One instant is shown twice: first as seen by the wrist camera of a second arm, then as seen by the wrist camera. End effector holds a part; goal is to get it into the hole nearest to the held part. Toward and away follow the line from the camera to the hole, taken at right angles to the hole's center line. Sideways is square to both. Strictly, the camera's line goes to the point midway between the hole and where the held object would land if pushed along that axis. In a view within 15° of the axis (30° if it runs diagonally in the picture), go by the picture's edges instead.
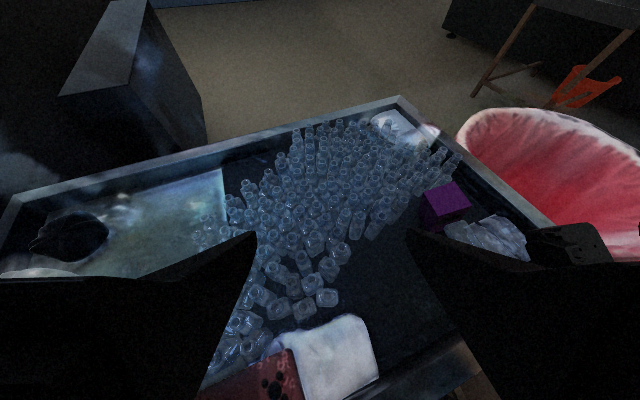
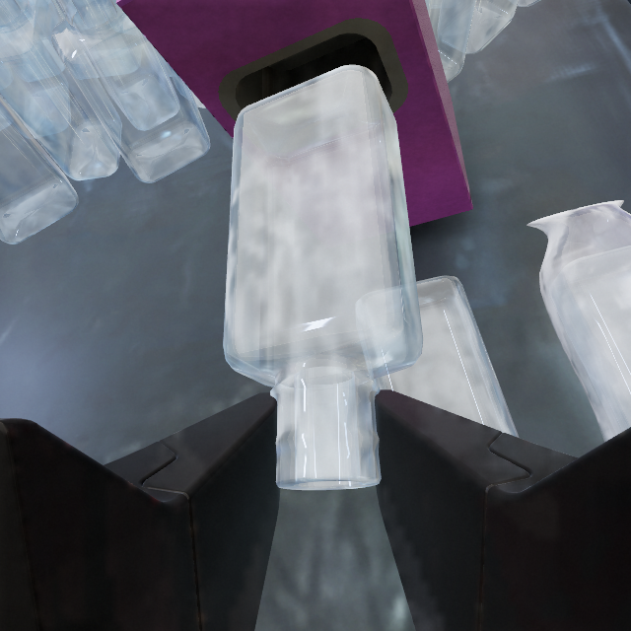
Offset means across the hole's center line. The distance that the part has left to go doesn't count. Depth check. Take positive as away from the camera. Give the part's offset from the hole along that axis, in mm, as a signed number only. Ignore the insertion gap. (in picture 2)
-3.0
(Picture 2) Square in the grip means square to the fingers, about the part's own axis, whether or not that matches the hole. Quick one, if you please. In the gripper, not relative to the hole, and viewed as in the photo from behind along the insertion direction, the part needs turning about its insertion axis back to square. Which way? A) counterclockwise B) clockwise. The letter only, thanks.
B
